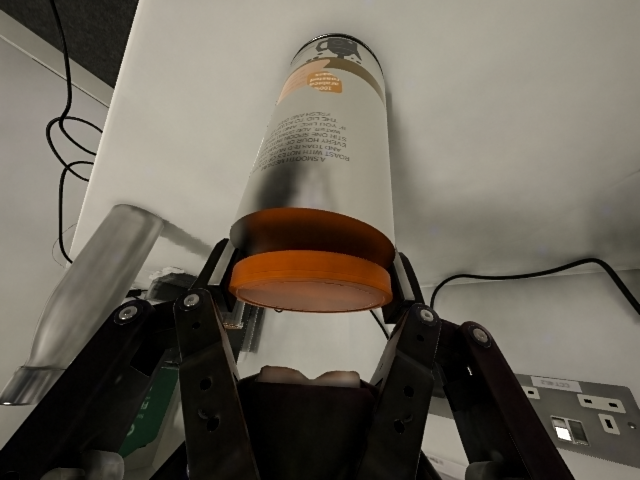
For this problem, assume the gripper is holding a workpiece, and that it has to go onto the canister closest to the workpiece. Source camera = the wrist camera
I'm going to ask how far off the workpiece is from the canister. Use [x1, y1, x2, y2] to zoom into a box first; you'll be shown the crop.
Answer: [130, 50, 420, 340]
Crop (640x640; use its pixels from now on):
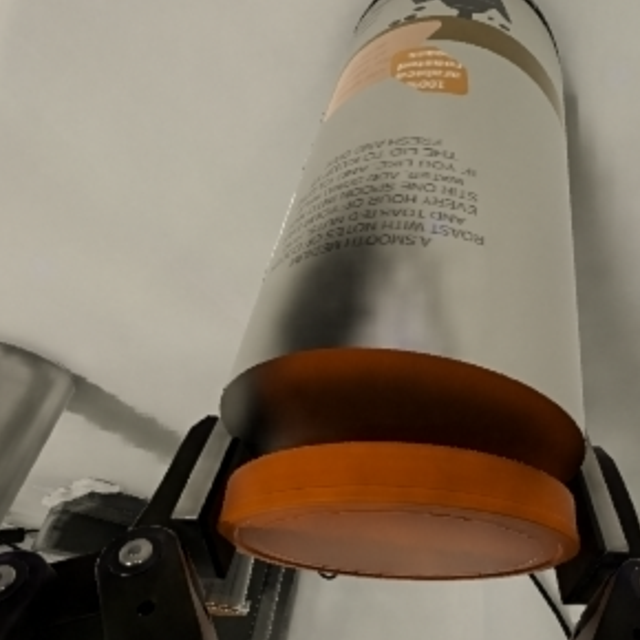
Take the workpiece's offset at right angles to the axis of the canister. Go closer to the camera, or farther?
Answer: Closer.
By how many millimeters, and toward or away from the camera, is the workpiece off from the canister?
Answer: 16 mm away from the camera.
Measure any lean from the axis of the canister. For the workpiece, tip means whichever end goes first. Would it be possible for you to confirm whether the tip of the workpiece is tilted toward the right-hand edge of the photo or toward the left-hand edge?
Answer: It is tilted toward the left-hand edge.
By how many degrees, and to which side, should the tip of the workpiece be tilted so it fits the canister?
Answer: 4° to the right
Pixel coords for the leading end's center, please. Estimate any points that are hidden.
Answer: [401, 510]
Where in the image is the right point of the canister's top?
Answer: [573, 477]
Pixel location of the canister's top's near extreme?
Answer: [413, 350]
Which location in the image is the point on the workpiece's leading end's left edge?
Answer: [234, 500]
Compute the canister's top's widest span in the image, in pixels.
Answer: 371
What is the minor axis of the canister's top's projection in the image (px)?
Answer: 155
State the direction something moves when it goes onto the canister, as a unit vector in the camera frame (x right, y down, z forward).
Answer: [0.11, -0.88, 0.47]
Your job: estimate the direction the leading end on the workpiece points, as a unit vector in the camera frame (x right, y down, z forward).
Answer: [0.04, -0.89, 0.46]
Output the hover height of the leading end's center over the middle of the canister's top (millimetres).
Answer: 7
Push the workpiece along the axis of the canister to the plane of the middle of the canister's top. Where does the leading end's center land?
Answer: [405, 482]
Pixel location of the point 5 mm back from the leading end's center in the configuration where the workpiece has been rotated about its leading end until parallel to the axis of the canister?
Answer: [398, 532]
